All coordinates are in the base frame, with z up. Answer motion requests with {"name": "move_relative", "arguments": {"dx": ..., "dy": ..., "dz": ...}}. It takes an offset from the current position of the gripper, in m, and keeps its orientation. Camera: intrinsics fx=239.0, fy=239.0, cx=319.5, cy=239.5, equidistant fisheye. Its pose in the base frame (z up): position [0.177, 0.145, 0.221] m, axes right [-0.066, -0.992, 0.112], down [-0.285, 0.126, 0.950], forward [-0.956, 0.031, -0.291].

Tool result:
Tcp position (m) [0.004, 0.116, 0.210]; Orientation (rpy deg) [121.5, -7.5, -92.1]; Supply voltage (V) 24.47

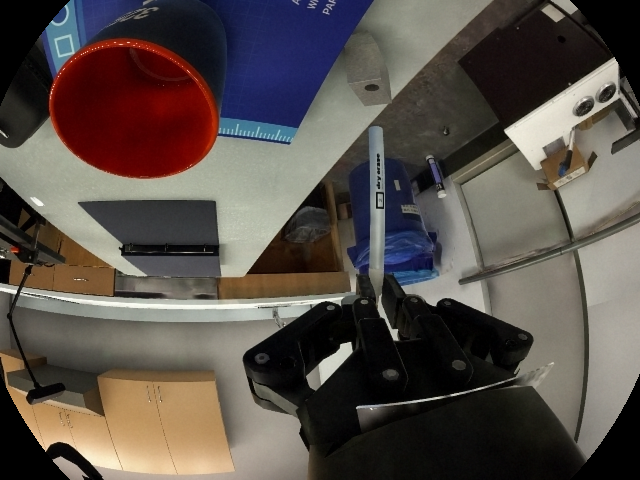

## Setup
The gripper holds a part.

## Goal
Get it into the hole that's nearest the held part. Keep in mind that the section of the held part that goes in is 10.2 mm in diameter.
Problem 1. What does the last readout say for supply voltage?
24.47 V
